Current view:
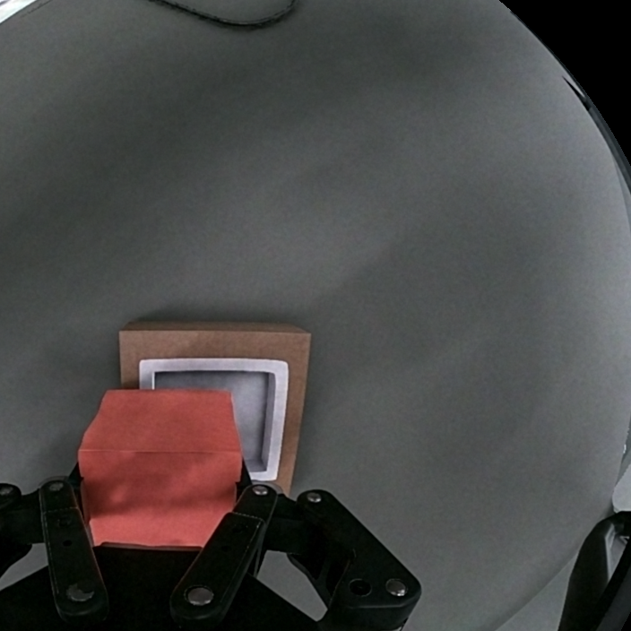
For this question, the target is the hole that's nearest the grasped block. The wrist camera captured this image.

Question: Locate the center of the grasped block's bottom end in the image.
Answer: [170, 441]
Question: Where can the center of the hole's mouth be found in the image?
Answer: [213, 425]
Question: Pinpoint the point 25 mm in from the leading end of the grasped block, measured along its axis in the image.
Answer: [168, 467]
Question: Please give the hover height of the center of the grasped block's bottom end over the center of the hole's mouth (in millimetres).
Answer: 5.8
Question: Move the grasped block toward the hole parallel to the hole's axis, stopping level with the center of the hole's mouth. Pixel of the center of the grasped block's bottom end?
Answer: [170, 436]
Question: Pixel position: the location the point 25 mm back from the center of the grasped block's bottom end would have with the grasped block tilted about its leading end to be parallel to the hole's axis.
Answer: [169, 465]
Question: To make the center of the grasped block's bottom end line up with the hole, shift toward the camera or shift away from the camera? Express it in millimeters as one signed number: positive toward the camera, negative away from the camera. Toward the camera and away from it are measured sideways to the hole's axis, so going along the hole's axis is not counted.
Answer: 4.8
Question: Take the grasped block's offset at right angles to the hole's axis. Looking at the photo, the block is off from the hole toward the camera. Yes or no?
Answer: No
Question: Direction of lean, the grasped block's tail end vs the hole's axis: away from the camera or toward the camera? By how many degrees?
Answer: 2° away
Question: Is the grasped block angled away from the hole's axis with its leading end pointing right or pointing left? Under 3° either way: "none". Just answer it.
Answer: none
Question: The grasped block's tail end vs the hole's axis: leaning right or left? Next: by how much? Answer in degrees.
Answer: 1° left
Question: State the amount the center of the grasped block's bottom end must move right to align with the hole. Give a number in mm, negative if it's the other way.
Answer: 24.2
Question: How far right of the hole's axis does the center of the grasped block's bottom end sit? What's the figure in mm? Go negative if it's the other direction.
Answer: -24.2
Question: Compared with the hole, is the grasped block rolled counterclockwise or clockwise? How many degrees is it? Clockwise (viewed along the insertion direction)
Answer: 0°
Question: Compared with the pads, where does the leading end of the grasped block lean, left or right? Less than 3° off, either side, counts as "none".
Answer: none
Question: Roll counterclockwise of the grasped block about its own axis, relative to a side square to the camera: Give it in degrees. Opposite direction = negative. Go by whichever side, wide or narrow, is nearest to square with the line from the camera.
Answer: 4
